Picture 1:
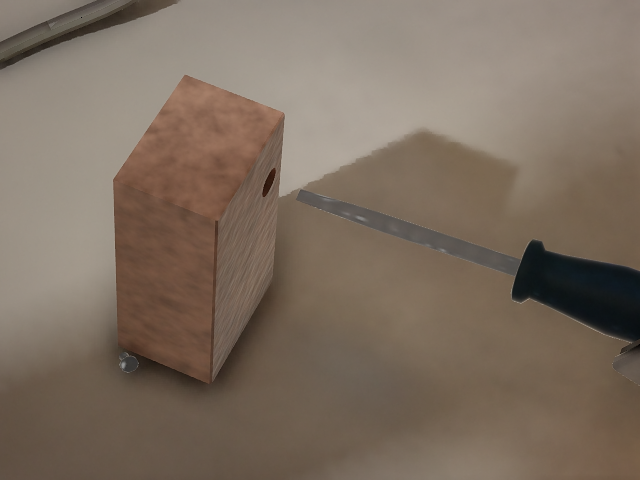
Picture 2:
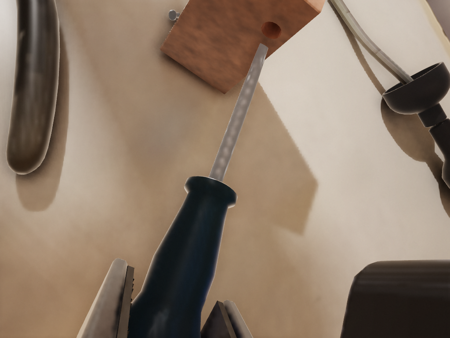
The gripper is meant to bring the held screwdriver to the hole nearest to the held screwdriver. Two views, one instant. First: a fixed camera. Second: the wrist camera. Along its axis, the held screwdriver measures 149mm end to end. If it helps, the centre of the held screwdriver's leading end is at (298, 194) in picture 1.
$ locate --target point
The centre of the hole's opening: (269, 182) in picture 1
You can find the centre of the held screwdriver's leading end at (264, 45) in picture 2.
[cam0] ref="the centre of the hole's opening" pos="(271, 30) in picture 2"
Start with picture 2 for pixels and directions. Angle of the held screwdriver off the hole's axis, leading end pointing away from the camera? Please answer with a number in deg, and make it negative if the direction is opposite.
0

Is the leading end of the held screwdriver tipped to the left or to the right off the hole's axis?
Left

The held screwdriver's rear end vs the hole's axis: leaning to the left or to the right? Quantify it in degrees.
Right, 3 degrees

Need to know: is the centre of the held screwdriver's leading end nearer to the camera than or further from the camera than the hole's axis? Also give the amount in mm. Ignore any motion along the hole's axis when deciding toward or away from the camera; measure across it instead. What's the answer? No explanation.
0 mm

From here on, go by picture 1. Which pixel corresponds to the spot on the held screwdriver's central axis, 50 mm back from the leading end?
(466, 251)

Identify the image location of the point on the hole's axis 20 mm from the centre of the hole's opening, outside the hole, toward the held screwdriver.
(333, 208)

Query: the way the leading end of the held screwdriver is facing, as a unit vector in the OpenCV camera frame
[-0.93, -0.32, 0.18]

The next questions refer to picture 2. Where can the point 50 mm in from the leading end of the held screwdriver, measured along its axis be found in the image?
(226, 148)

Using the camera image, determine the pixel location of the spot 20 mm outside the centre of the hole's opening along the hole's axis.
(255, 65)

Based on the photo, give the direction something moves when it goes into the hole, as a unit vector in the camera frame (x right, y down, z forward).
[0.36, -0.84, 0.40]

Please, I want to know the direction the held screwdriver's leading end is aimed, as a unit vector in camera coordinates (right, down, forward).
[0.31, -0.87, 0.39]

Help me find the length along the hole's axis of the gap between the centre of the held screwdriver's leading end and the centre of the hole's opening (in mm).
9 mm

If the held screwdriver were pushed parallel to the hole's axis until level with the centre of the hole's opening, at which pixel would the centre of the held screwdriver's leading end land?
(271, 30)

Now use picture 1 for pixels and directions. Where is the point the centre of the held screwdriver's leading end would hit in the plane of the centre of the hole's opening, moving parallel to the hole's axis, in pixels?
(268, 182)

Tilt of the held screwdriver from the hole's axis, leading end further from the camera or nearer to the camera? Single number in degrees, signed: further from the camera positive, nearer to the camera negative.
-1

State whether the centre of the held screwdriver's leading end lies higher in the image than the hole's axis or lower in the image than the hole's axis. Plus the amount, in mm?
0 mm
